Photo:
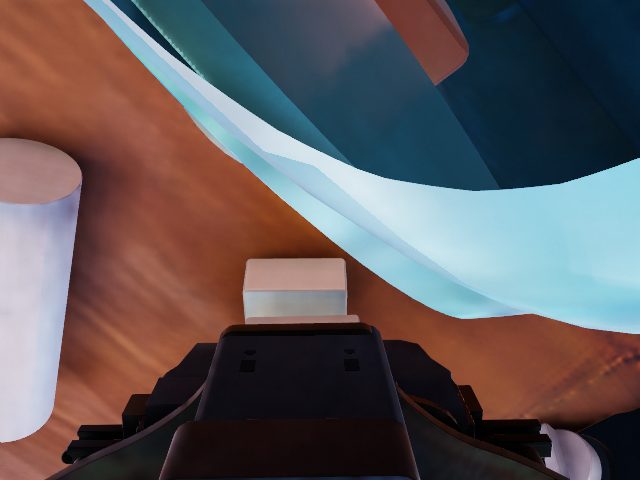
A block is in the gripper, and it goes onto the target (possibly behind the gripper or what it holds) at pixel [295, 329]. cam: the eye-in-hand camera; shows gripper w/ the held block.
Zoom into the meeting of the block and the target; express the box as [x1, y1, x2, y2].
[200, 230, 430, 460]
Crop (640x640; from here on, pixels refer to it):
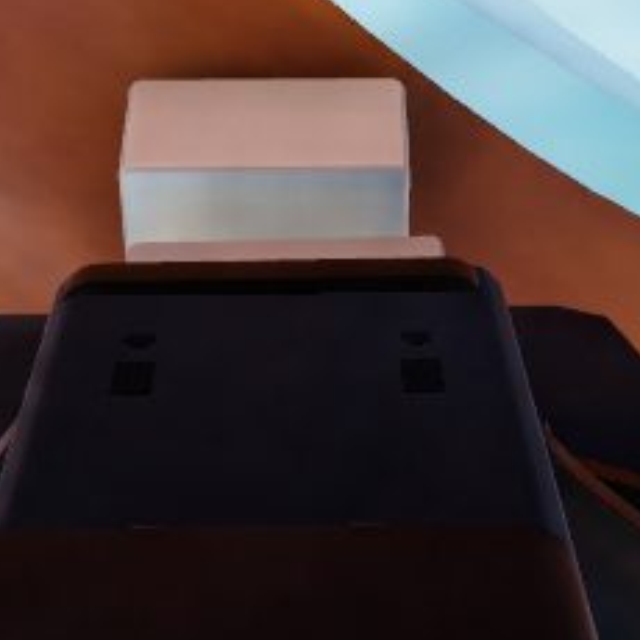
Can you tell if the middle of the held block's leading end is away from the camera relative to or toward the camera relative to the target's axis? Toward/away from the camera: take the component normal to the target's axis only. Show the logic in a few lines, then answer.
Leading end at (288, 374), target at (266, 278)
Gap along the axis ≈ 11.4 mm
Pushed straight on, it lands at (289, 295)
Its miss has a component of 17.4 px away from the camera
Scale that way ≈ 6.98 px/mm
Offset = 17.4 / 6.98 = 2.5 mm
Answer: Away
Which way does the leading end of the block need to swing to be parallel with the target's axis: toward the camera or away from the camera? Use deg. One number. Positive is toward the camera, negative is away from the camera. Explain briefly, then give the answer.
If it were straight, the block would be seen about 46° from end-on
It's seen about 24° from end-on
Its rear end leans 46 - 24 = 22° toward the camera, so its leading end points away from the camera
Answer: +22
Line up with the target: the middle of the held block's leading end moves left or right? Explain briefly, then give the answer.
Leading end at (288, 374), target at (266, 278)
Gap along the axis ≈ 11.4 mm
Pushed straight on, it lands at (289, 295)
Its miss has a component of 23.1 px right
Scale that way ≈ 9.49 px/mm
Offset = 23.1 / 9.49 = 2.4 mm
Answer: Left
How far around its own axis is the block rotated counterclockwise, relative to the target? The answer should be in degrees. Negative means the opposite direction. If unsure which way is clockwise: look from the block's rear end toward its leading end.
+1
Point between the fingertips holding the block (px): (287, 370)
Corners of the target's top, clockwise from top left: (116, 167), (411, 166), (404, 379), (133, 380)
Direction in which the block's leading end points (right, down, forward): [-0.02, -0.24, 0.97]
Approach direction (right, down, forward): [-0.01, -0.58, 0.81]
